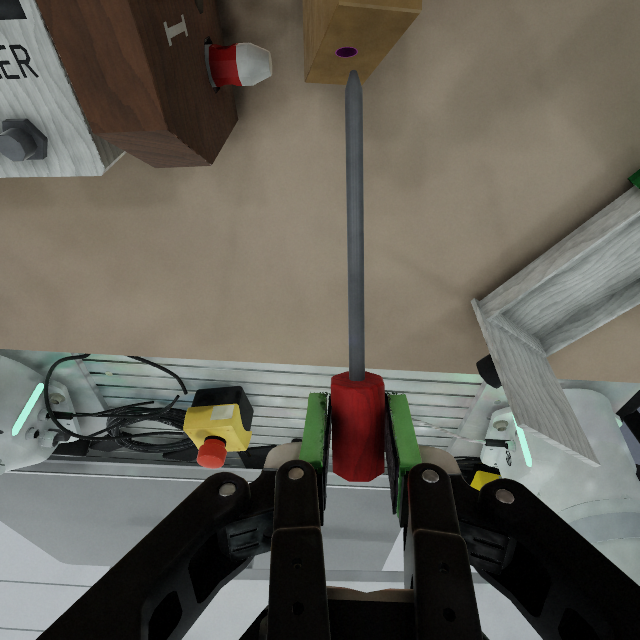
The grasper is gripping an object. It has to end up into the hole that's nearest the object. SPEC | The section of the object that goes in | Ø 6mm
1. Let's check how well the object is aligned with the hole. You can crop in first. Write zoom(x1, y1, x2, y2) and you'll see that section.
zoom(260, 10, 420, 170)
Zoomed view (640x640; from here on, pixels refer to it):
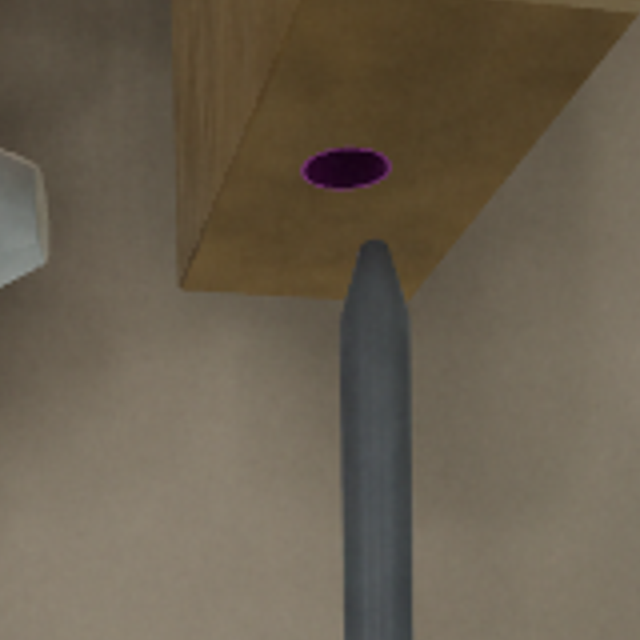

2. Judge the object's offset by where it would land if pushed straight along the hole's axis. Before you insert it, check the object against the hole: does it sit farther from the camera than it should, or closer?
Closer

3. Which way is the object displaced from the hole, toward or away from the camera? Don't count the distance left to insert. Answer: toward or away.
toward

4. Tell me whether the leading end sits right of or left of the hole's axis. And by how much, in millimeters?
right, 2.3 mm

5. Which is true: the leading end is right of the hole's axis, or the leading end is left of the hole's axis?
right

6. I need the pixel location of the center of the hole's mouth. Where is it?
(346, 169)

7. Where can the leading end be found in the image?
(374, 243)

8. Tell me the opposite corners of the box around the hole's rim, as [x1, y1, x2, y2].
[304, 149, 387, 188]

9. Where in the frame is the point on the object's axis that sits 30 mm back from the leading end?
(378, 626)

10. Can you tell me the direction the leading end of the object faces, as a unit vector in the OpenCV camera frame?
[-0.03, -0.98, -0.18]

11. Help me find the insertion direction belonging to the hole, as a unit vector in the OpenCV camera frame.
[-0.02, -0.98, -0.20]

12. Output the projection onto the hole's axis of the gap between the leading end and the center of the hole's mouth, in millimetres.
6.3 mm

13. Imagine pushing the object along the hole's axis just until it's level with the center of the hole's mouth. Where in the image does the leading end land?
(373, 158)

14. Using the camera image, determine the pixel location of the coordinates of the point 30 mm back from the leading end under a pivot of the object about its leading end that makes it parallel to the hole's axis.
(374, 627)

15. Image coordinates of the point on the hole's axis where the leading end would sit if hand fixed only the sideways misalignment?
(346, 252)
